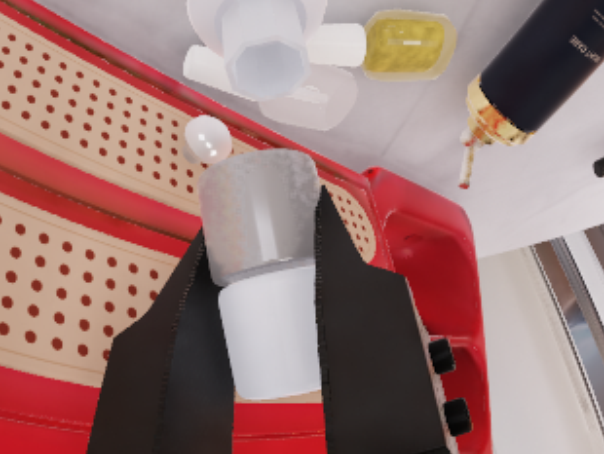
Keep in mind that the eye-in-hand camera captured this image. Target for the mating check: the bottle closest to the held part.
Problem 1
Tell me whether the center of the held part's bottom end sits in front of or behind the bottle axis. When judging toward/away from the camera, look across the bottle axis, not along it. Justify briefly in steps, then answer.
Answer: Leading end at (255, 173), bottle at (268, 70)
Gap along the axis ≈ 21.4 mm
Pushed straight on, it lands at (246, 101)
Its miss has a component of 27.8 px away from the viewer
Scale that way ≈ 3.1 px/mm
Offset = 27.8 / 3.1 = 9.0 mm
Answer: Behind
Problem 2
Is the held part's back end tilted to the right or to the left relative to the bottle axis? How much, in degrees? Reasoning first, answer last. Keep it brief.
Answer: Leading end at (255, 173)
30 mm back along its center line: (285, 313)
If it were straight, that would be at (273, 307)
The difference has a component of 10.7 px to the right
At about 5.53 px/mm, that's 10.7 / 5.53 = 1.9 mm
Its back end leans asin(1.9 / 30) = 4° that way, so its leading end points to the left
Answer: 4 degrees right
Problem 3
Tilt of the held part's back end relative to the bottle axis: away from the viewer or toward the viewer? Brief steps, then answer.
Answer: If it were straight, the held part would be seen about 54° from end-on
It's seen about 69° from end-on
Its back end leans 69 - 54 = 15° away from the viewer, so its leading end points toward the viewer
Answer: Away
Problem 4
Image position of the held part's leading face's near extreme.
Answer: (251, 149)
